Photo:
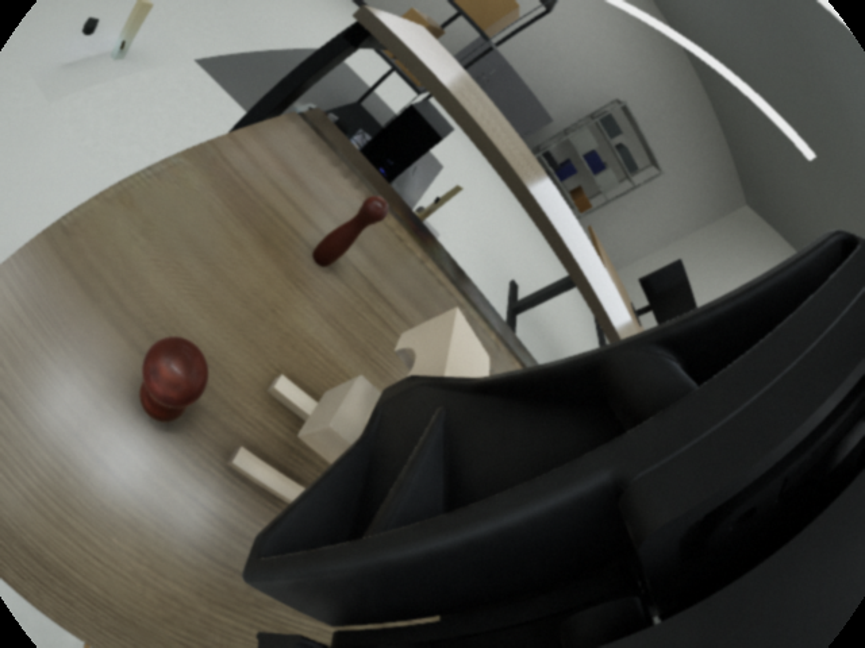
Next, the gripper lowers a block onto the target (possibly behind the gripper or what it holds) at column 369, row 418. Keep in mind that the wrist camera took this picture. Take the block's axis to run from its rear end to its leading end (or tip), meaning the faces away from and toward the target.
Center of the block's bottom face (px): (405, 402)
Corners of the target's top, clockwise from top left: (361, 372), (403, 412), (378, 466), (329, 424)
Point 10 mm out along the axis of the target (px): (384, 413)
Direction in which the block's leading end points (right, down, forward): [-0.84, 0.40, 0.37]
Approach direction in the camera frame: [-0.73, 0.39, 0.56]
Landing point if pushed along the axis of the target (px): (371, 414)

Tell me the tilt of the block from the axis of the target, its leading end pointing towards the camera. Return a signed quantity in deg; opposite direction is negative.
12.4

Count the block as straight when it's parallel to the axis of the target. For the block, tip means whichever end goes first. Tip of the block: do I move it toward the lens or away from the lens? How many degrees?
Away from the lens, 12.4°

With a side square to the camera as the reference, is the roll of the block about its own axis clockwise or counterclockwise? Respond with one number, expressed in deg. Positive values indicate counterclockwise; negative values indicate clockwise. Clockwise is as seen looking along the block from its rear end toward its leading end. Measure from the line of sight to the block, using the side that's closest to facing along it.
33.9

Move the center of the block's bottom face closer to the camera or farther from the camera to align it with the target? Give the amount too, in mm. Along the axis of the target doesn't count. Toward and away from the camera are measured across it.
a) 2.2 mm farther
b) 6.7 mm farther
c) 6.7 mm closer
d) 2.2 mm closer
d

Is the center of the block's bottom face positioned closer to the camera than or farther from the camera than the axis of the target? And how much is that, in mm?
2.2 mm farther

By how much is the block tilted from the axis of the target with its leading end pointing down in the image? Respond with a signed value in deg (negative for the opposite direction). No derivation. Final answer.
0.7
